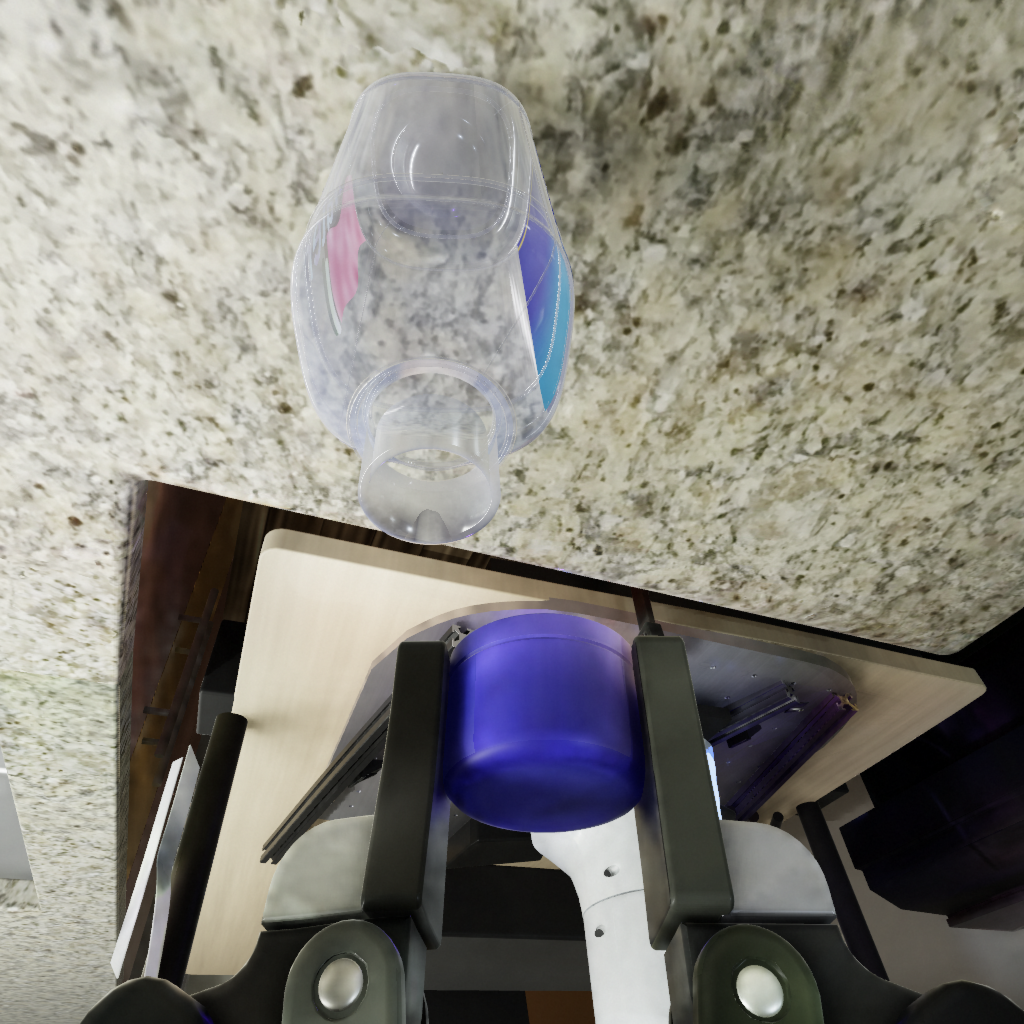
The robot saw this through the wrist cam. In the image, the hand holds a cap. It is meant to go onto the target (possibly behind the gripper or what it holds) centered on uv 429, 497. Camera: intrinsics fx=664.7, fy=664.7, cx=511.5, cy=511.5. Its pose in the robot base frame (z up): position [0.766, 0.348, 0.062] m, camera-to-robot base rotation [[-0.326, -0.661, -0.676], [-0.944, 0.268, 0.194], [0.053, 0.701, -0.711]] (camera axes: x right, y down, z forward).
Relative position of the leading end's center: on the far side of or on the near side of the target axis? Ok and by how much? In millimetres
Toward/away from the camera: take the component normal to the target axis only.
far side, 14 mm

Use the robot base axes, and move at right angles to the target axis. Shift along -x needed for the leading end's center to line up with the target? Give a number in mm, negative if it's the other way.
-20

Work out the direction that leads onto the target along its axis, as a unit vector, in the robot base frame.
[0.00, 0.00, -1.00]

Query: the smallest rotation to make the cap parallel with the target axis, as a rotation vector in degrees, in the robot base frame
[3, -2, 0]

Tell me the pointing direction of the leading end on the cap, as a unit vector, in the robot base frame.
[-0.03, -0.05, -1.00]
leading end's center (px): (542, 668)
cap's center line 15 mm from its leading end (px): (544, 755)
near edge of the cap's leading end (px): (546, 611)
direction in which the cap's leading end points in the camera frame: [0.01, -0.70, 0.72]
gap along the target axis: 27 mm
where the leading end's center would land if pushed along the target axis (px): (530, 548)
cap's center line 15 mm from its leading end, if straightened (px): (550, 756)
